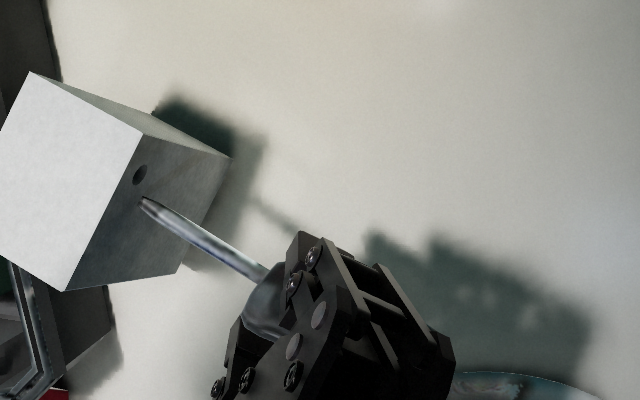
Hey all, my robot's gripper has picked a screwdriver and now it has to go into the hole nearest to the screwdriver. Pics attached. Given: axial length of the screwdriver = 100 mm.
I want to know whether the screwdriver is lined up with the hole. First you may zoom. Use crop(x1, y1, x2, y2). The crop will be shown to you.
crop(80, 100, 230, 250)
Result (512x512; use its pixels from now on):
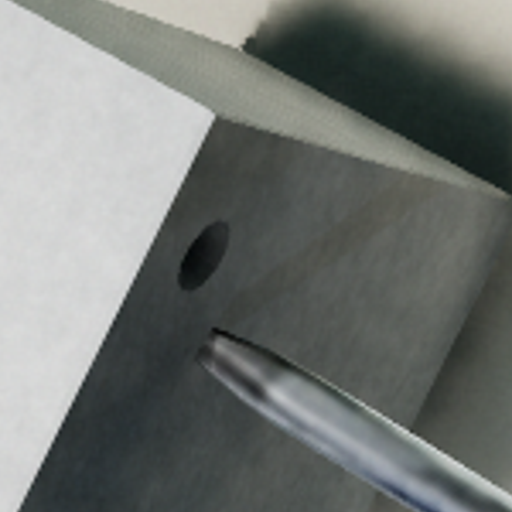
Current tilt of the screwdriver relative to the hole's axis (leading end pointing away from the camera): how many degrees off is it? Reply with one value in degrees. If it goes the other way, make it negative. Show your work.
If it were straight, the screwdriver would be seen about 67° from end-on
It's seen about 81° from end-on
Its rear end leans 81 - 67 = 14° away from the camera, so its leading end points toward the camera
Answer: -14
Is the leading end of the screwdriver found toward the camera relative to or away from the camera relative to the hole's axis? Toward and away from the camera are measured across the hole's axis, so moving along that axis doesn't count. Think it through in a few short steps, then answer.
Leading end at (204, 343), hole at (204, 256)
Gap along the axis ≈ 1.1 mm
Pushed straight in, it lands at (193, 336)
Its miss has a component of 32.3 px away from the camera
Scale that way ≈ 5.22 px/mm
Offset = 32.3 / 5.22 = 6.2 mm
Answer: Away
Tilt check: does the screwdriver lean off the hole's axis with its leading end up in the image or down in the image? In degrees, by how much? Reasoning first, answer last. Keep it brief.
Leading end at (204, 343)
20 mm back along its center line: (413, 480)
If it were straight, that would be at (411, 460)
The difference has a component of 17.7 px down in the image
At about 12.63 px/mm, that's 17.7 / 12.63 = 1.4 mm
Its rear end leans asin(1.4 / 20) = 4° that way, so its leading end points up in the image
Answer: Up, 4°
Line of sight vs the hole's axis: 66°
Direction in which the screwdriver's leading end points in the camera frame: [-0.83, -0.55, -0.04]
